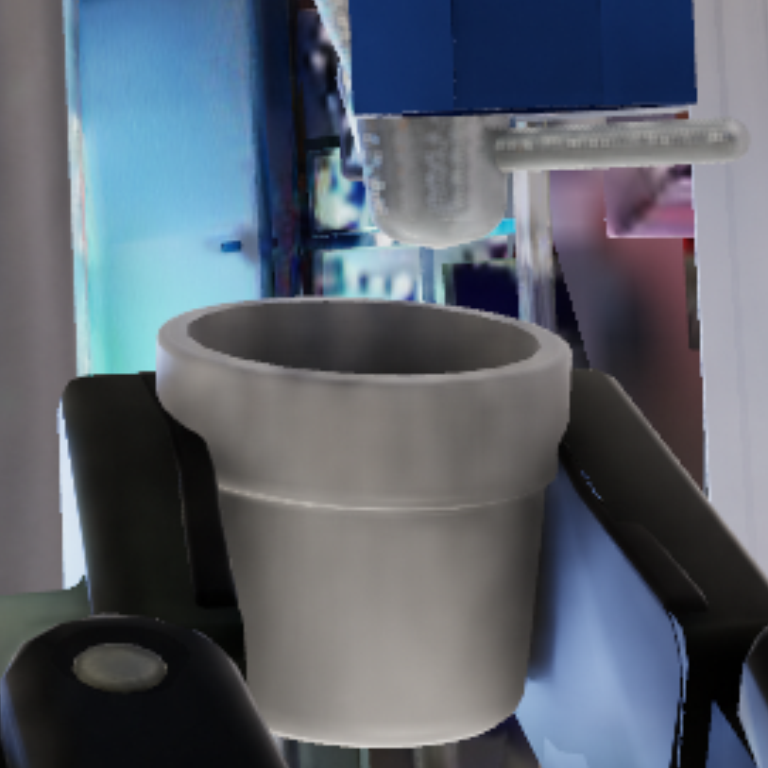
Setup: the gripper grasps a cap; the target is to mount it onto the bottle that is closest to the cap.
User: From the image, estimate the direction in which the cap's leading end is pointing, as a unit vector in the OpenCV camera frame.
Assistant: [0.01, -0.99, -0.12]
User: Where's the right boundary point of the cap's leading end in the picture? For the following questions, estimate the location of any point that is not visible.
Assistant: (571, 345)
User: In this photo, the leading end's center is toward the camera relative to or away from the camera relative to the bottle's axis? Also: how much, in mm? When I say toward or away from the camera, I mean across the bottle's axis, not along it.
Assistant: Unclear from this view: somewhere between 3.0 mm toward and 14.0 mm away. I'd look again from closer, or from another side.
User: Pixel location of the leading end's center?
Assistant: (361, 335)
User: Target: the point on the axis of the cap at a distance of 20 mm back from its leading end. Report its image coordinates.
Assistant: (352, 646)
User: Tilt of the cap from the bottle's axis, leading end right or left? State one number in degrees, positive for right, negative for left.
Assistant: 5
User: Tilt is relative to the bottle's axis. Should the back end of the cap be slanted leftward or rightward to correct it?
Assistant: It should be slanted rightward.
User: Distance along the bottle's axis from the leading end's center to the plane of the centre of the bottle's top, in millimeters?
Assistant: 13.1 mm
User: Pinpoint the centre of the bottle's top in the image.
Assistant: (519, 112)
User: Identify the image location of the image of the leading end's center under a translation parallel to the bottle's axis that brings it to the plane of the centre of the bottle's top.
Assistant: (351, 124)
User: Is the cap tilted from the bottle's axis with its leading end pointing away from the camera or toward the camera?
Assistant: Toward
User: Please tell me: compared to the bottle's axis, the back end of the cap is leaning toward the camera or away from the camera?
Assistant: Away
